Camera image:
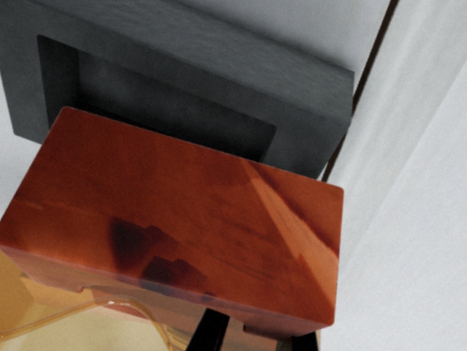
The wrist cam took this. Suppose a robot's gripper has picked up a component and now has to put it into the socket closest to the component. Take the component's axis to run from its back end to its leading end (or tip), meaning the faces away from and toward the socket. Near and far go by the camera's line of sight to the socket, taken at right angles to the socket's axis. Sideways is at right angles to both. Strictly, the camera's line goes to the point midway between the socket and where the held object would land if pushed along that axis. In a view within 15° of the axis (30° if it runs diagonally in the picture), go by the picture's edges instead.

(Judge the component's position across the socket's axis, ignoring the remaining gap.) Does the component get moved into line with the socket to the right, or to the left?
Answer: left

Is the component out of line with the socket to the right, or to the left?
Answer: right

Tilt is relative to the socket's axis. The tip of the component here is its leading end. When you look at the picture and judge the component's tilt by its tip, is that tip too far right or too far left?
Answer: The tip is too far left.

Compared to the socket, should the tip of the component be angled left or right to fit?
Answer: Right.

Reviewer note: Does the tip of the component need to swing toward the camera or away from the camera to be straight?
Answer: The tip needs to swing 13° away from the camera.

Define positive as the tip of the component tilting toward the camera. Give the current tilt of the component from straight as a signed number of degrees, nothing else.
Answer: 13
